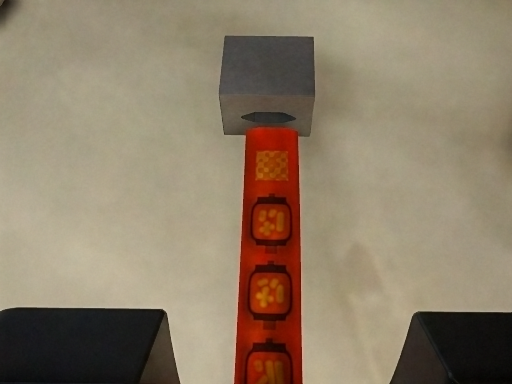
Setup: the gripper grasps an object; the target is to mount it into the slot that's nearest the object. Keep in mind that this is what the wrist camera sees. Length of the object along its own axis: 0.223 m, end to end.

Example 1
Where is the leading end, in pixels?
x=271, y=130
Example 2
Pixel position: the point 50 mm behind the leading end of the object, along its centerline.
x=270, y=240
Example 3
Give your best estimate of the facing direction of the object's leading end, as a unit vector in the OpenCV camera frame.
[0.03, -0.89, 0.45]
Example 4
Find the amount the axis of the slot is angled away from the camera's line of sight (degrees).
51°
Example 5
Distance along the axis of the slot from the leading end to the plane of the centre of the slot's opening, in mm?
7 mm
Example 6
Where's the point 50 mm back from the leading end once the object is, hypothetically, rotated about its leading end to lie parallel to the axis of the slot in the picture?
x=268, y=237
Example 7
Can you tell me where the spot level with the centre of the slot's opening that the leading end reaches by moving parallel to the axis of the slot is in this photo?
x=272, y=117
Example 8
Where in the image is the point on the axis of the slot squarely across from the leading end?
x=268, y=130
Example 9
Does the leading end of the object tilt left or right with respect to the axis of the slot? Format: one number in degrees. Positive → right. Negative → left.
-1
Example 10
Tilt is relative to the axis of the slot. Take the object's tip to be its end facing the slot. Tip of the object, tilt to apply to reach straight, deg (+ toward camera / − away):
-3°
